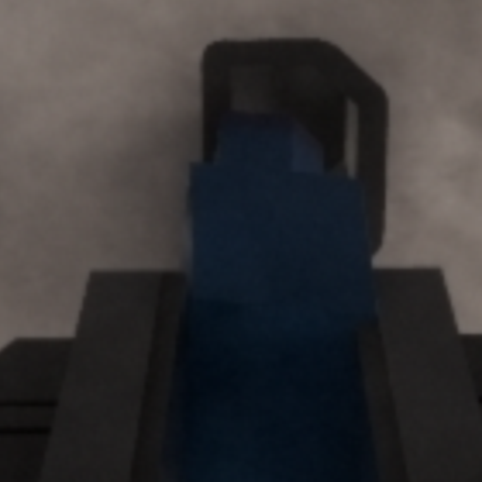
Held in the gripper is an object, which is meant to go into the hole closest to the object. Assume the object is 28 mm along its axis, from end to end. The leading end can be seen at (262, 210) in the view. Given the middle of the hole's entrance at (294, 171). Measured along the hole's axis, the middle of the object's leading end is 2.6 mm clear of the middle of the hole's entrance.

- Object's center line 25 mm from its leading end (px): (266, 410)
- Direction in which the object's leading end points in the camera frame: [-0.01, -0.46, 0.89]
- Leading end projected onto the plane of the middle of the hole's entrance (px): (261, 192)
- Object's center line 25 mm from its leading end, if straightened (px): (275, 412)
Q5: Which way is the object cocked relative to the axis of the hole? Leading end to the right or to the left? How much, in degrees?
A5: Right, 1°
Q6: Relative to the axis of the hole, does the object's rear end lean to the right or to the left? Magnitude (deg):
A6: Left, 1°
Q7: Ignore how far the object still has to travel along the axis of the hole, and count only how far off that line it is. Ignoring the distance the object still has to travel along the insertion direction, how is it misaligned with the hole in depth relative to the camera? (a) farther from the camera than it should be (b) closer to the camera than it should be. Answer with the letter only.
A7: a
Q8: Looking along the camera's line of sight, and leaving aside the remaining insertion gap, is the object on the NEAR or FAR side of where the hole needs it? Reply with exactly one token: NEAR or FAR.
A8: FAR
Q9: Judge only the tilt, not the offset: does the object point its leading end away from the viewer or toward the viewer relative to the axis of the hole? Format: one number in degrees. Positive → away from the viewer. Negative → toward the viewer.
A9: 1
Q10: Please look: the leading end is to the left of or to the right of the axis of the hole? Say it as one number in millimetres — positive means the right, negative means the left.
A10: -2.7
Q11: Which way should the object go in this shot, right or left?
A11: It should go right.
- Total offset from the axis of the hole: 3.3 mm
